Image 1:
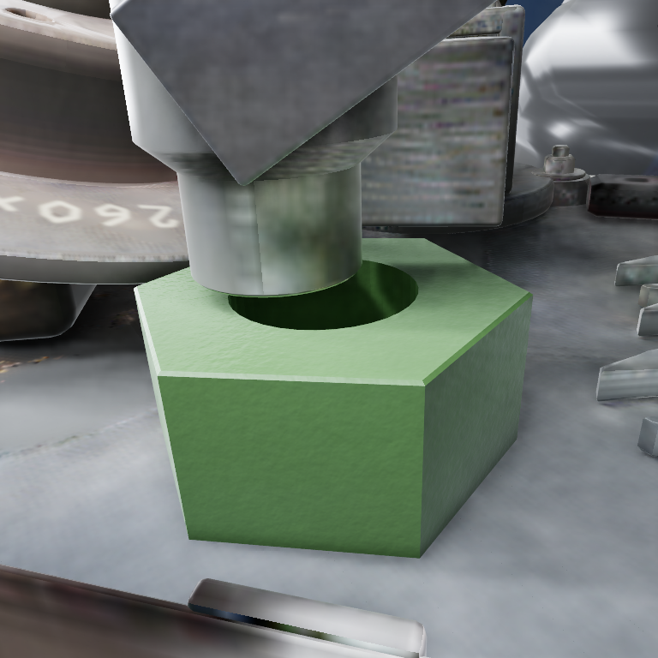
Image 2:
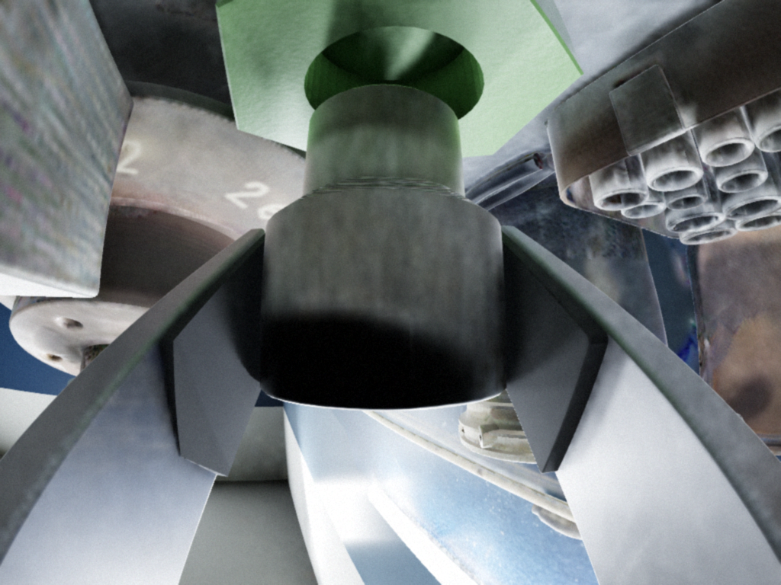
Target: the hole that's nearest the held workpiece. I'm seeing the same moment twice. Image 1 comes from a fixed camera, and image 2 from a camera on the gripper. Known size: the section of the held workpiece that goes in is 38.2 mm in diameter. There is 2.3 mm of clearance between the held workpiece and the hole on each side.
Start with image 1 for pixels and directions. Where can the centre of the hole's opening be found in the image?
x=323, y=289

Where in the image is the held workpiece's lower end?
x=277, y=267

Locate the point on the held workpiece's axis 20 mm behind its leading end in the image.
x=270, y=178

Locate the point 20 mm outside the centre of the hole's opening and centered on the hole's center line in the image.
x=318, y=201

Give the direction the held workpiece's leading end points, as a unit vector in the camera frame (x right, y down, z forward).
[0.04, 0.91, 0.41]

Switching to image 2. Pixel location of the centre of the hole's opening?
x=394, y=91

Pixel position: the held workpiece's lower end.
x=383, y=129

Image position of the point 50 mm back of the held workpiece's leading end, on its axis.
x=383, y=326

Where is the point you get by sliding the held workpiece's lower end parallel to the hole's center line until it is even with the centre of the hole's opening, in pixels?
x=383, y=114

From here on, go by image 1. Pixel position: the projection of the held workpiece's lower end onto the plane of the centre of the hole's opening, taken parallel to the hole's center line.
x=279, y=288

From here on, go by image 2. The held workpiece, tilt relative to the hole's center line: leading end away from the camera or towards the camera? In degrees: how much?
0°

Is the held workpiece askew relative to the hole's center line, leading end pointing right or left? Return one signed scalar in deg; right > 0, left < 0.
+1

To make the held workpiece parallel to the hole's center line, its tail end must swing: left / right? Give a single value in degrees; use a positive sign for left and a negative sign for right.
-1

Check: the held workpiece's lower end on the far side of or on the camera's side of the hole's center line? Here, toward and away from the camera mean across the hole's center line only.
far side
